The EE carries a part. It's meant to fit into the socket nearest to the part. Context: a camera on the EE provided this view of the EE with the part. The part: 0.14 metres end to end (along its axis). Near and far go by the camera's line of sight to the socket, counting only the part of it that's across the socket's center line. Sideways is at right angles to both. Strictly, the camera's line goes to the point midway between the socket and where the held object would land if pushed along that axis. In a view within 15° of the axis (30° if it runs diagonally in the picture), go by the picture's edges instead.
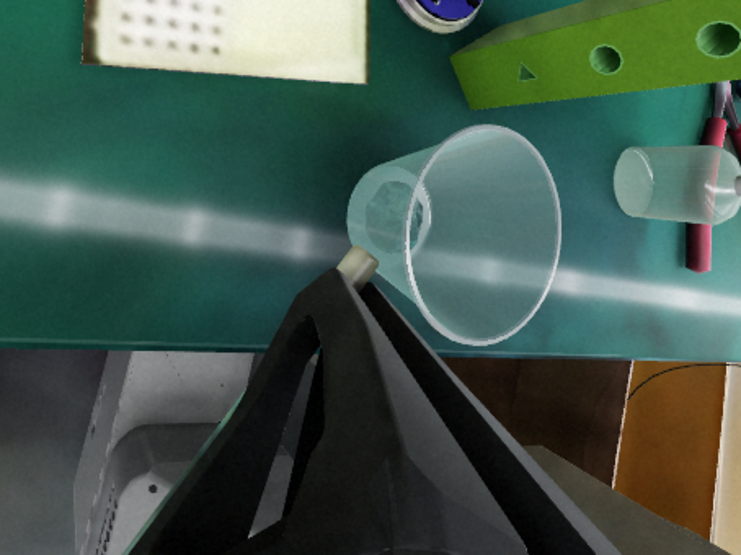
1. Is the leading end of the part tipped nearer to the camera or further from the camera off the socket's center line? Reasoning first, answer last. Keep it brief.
If it were straight, the part would be seen about 67° from end-on
It's seen about 87° from end-on
Its rear end leans 87 - 67 = 20° further from the camera, so its leading end points nearer to the camera
=> nearer

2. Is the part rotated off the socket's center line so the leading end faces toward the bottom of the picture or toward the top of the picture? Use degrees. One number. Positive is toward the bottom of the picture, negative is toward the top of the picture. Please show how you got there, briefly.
Leading end at (368, 252)
10 mm back along its center line: (344, 284)
If it were straight, that would be at (339, 275)
The difference has a component of 10.5 px toward the bottom of the picture
At about 4.04 px/mm, that's 10.5 / 4.04 = 2.6 mm
Its rear end leans asin(2.6 / 10) = 15° that way, so its leading end points toward the top of the picture
=> -15
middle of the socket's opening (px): (605, 59)
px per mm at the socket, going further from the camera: 2.5
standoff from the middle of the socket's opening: 123.6 mm
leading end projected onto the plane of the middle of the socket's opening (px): (608, 63)
